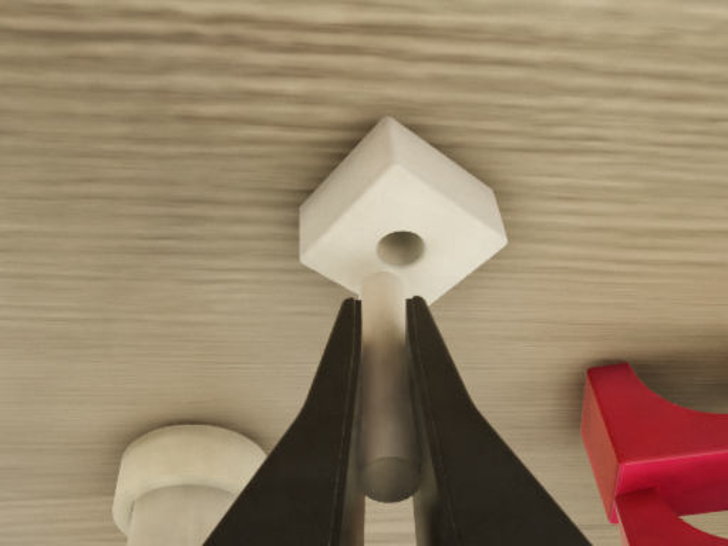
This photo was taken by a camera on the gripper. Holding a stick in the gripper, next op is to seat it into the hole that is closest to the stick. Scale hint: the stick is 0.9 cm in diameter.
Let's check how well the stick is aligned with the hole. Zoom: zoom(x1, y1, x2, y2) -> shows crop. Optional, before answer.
zoom(190, 180, 510, 500)
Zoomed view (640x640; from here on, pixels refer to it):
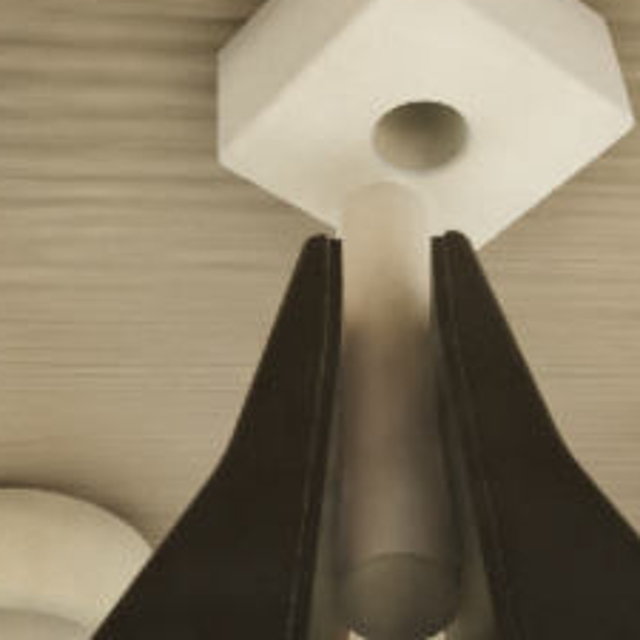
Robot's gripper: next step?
Tilt the stick's back end 2.0° right and 12.4° to the far side, pivoting on its leading end. Shift the stick 4 mm right and 4 mm to the near side. Then push it straight in.
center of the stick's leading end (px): (383, 220)
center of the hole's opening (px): (420, 142)
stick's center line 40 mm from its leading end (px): (394, 513)
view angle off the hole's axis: 42.3°
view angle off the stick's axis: 32.6°
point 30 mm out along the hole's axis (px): (455, 385)
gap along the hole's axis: 6 mm
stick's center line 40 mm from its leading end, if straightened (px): (424, 586)
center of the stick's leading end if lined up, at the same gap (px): (426, 183)
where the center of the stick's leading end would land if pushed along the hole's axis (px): (378, 178)
